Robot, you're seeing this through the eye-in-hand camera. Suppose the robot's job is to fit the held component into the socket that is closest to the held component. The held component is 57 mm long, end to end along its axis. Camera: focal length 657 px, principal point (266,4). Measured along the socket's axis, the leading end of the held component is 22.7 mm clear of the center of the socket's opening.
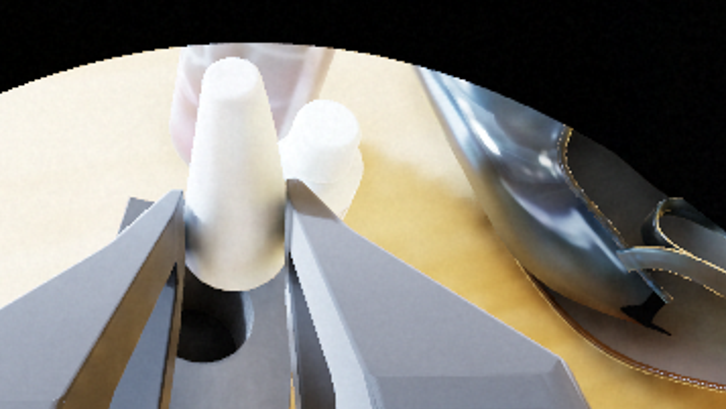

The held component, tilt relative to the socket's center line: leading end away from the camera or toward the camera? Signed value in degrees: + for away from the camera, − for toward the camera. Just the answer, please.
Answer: 8
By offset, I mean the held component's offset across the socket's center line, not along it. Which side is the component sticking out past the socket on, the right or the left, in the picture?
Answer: right
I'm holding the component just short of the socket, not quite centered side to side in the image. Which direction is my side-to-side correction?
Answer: Leftward.
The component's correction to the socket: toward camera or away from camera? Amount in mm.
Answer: Toward camera, 6 mm.
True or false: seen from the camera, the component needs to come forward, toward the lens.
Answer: True
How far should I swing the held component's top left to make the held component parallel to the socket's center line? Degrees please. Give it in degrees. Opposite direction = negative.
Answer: -8
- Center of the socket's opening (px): (201,310)
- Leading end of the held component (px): (235,240)
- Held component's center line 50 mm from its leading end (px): (232,102)
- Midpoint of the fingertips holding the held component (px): (234,212)
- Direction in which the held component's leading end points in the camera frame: [-0.02, 0.70, 0.71]
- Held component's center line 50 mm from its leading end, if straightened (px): (285,80)
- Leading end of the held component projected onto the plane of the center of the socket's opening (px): (220,292)
